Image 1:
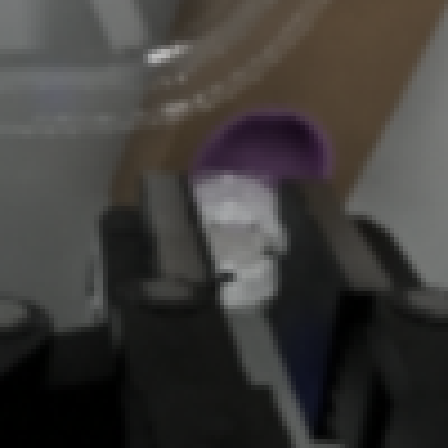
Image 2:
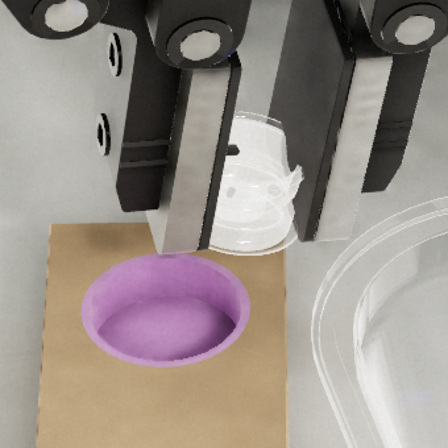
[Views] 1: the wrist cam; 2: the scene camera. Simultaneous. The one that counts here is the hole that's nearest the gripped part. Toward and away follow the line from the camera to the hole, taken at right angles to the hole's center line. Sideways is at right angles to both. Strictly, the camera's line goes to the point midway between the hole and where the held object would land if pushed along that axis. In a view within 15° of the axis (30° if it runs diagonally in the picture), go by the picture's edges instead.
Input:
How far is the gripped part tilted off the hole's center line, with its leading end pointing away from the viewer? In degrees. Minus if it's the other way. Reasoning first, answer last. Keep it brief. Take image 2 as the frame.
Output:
If it were straight, the gripped part would be seen about 49° from end-on
It's seen about 56° from end-on
Its back end leans 56 - 49 = 7° away from the viewer, so its leading end points toward the viewer
Answer: -7
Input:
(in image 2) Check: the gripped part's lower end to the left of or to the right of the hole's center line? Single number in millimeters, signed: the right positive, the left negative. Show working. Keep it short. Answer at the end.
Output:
Leading end at (233, 218), hole at (165, 308)
Gap along the axis ≈ 15.6 mm
Pushed straight in, it lands at (235, 302)
Its miss has a component of 70.2 px to the right
Scale that way ≈ 7.12 px/mm
Offset = 70.2 / 7.12 = 9.9 mm
Answer: 9.9
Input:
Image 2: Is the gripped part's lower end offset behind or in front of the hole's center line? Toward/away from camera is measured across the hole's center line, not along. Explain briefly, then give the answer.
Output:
Image 2: leading end at (233, 218), hole at (165, 308)
Image 1: leading end at (228, 217), hole at (260, 172)
Let g be the gap along the axis, d the offset away from image 2's camera, and s the offset to the right in image 2
s ≈ 9.9 mm
In image 2 it looks 11.9 mm out along the axis: 0.74 g + 0.68 d - 0.01 s = 11.9
In image 1 it looks -7.4 mm across the axis (right is positive): -0.71 d - 0.7 s = -7.4
Solving: g = 15.6 mm, d = 0.7 mm
Answer: behind
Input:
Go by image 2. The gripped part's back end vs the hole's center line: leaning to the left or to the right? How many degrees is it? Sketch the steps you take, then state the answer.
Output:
Leading end at (233, 218)
10 mm back along its center line: (245, 159)
If it were straight, that would be at (231, 163)
The difference has a component of 14.2 px to the right
At about 7.36 px/mm, that's 14.2 / 7.36 = 1.9 mm
Its back end leans asin(1.9 / 10) = 11° that way, so its leading end points to the left
Answer: 11° right
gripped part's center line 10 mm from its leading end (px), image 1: (231, 257)
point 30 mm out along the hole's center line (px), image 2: (157, 144)
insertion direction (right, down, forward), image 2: [0.01, 0.75, 0.66]
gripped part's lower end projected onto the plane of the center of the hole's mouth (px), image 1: (203, 166)
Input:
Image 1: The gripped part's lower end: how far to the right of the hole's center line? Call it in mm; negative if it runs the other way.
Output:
-7.6
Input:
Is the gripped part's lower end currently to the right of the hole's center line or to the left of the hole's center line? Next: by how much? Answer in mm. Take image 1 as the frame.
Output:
7.6 mm left
